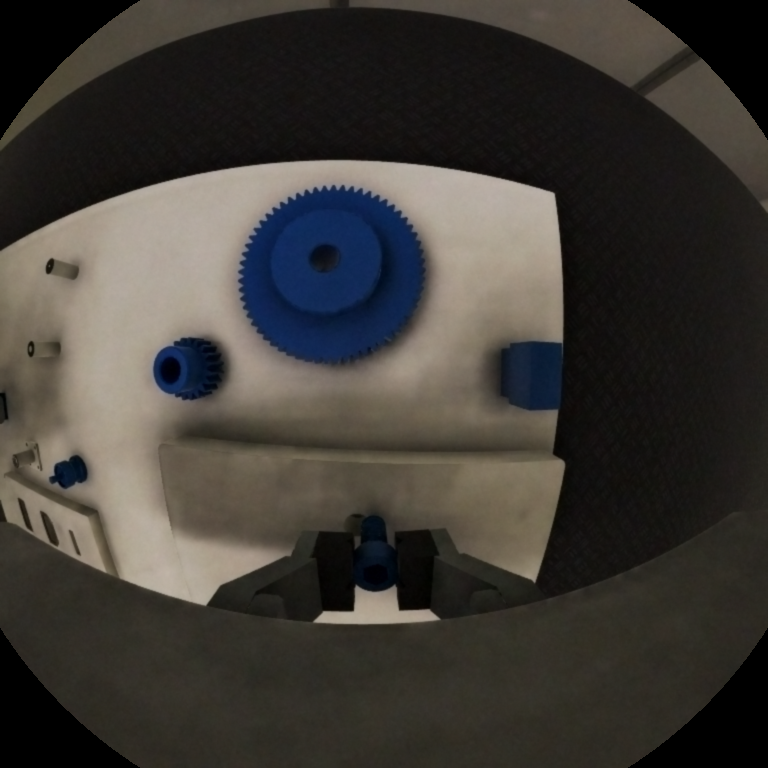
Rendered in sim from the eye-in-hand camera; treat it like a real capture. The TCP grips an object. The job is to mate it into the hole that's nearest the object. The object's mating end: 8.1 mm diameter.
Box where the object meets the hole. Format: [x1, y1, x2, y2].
[320, 480, 420, 580]
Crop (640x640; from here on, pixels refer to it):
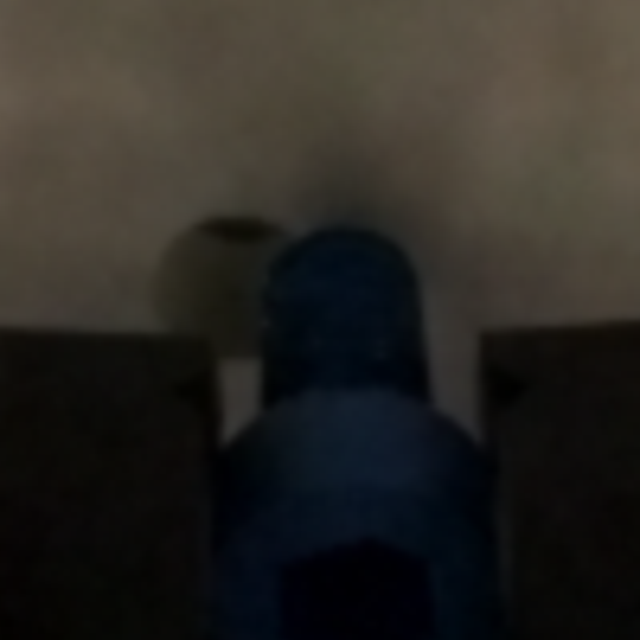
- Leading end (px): [340, 288]
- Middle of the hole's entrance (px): [237, 291]
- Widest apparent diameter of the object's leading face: 158 px
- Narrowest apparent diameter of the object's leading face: 132 px
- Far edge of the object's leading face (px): [339, 354]
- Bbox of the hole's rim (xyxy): [153, 220, 320, 360]
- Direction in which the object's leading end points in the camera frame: [-0.05, -0.06, 1.00]
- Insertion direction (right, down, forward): [-0.05, -0.08, 1.00]
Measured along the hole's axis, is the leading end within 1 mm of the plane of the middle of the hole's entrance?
Yes
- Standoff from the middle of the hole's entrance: 0.7 mm
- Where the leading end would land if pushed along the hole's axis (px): [340, 282]
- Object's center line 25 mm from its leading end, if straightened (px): [352, 577]
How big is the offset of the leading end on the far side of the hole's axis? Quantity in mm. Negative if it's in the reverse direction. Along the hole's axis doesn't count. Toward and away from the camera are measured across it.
-0.7
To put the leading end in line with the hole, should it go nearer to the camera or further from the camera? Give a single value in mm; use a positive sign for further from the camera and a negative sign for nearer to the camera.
0.7
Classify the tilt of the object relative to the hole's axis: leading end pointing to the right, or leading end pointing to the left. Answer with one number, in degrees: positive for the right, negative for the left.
0
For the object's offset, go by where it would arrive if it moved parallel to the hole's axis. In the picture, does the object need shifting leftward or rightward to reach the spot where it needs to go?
It needs shifting leftward.
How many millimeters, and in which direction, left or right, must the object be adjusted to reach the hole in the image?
5.4 mm, left
